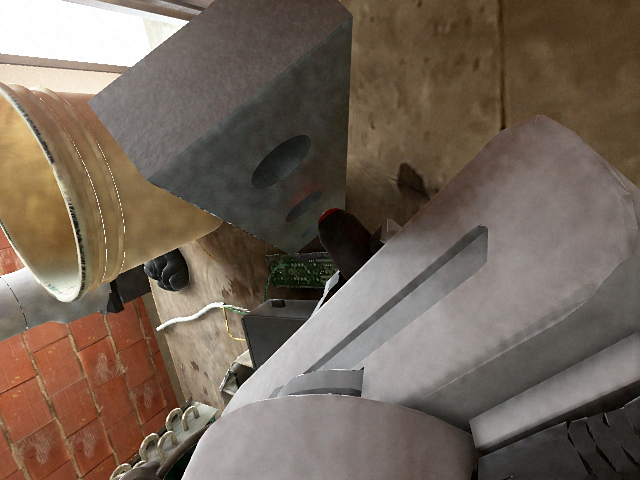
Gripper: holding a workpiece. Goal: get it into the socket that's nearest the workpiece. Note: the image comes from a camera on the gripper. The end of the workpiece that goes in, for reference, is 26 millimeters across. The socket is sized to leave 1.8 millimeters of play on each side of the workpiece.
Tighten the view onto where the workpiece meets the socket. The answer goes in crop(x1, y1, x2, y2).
crop(250, 130, 390, 270)
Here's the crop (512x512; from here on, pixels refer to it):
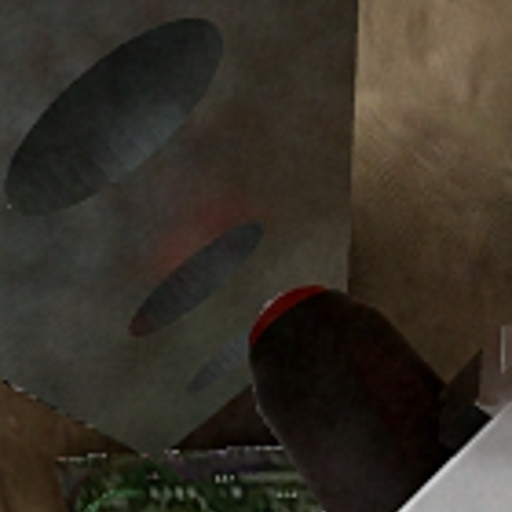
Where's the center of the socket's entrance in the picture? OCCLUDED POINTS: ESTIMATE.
[197, 280]
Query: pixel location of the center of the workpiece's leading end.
[278, 305]
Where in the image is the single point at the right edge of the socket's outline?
[263, 224]
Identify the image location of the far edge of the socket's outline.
[211, 294]
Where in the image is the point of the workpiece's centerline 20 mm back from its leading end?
[346, 395]
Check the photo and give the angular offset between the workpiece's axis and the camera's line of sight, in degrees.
65.4
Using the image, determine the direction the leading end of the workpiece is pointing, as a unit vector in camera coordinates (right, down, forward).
[-0.54, -0.75, 0.37]
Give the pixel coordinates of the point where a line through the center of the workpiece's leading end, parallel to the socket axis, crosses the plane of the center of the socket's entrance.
[229, 246]
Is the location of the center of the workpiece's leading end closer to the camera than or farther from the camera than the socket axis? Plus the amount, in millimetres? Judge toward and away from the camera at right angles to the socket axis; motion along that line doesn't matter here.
Hard to tell from this view: probably between 8.0 mm closer and 3.0 mm farther. A closer look or another angle would help.
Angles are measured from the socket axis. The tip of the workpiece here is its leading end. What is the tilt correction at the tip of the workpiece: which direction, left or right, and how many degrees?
Left, 2.9°
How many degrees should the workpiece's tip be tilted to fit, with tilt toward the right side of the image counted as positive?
-2.9°
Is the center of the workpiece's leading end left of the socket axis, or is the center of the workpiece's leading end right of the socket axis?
right
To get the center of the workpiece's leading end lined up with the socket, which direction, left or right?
left
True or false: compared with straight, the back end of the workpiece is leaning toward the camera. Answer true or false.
true
